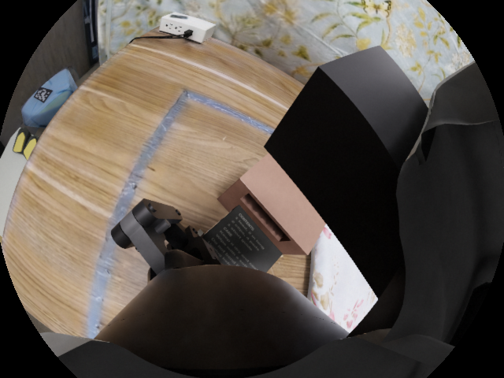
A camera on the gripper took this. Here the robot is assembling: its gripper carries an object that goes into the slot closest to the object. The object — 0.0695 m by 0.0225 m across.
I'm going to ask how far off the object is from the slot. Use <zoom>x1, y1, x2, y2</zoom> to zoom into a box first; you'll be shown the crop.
<zoom>210, 160, 340, 290</zoom>
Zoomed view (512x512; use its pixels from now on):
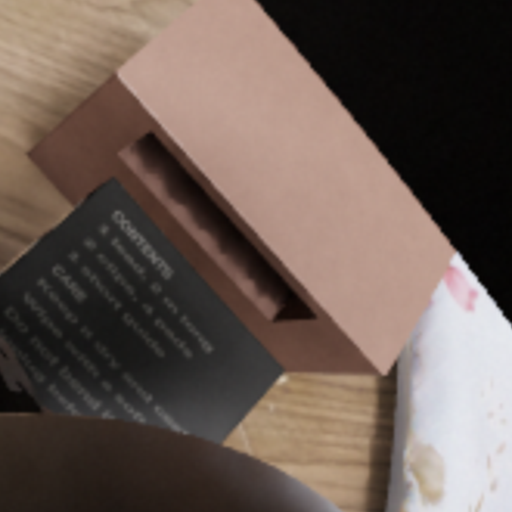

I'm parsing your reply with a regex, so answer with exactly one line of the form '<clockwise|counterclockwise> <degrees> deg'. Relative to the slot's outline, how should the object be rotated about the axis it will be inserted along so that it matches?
clockwise 3 deg

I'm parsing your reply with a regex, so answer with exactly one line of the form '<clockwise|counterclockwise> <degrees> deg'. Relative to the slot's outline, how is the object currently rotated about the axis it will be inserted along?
counterclockwise 3 deg

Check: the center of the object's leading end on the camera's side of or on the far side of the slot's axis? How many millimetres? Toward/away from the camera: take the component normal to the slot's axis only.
1.5 mm to the camera's side
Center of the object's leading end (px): [186, 280]
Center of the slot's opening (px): [216, 235]
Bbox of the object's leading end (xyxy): [91, 174, 287, 370]
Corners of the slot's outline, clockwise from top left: [116, 152], [151, 130], [319, 318], [271, 322]
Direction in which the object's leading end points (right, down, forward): [0.67, -0.58, 0.46]
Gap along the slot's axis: 17.1 mm
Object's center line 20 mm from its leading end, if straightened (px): [140, 334]
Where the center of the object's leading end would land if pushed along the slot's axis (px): [223, 237]
